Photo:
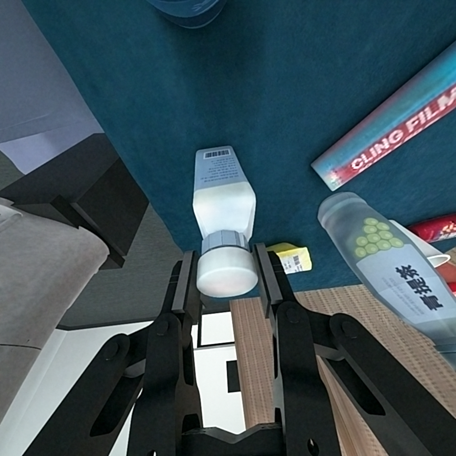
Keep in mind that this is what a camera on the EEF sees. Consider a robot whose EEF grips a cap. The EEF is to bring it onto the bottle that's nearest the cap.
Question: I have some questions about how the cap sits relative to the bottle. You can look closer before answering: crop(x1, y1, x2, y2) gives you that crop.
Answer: crop(180, 210, 280, 310)
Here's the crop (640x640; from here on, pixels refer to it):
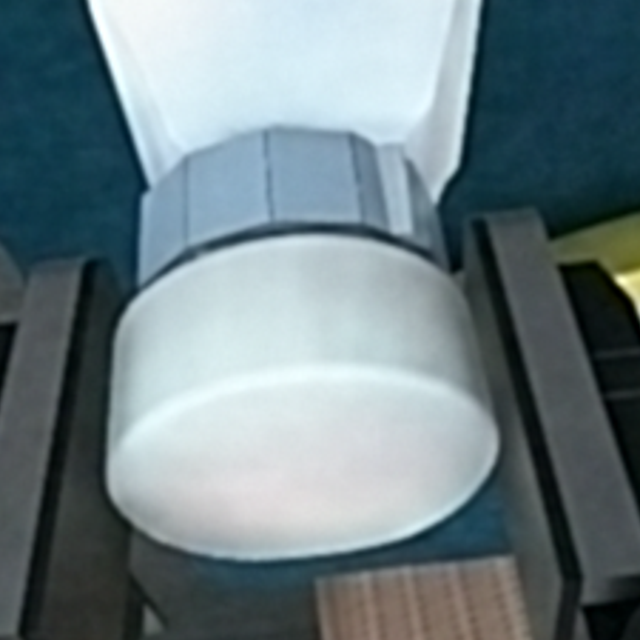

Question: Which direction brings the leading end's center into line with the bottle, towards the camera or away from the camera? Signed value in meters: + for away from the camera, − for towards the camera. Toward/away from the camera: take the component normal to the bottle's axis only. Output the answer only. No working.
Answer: -0.002

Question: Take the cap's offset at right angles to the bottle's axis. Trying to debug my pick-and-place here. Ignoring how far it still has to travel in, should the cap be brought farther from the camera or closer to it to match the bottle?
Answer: Closer

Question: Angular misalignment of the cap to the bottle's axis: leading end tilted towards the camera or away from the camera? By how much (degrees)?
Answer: away, 3°

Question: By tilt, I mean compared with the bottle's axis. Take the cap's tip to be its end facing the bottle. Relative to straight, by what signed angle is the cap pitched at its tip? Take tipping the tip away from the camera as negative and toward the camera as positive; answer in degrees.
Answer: -3°

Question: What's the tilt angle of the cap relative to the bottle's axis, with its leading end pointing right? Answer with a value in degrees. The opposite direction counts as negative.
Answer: 0
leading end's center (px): (294, 346)
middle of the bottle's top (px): (296, 313)
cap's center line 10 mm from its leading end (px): (301, 440)
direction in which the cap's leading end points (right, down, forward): [-0.07, -0.70, 0.71]
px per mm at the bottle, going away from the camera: 5.2
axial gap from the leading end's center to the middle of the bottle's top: 0.003 m
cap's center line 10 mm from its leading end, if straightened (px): (302, 442)
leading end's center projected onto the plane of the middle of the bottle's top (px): (293, 324)
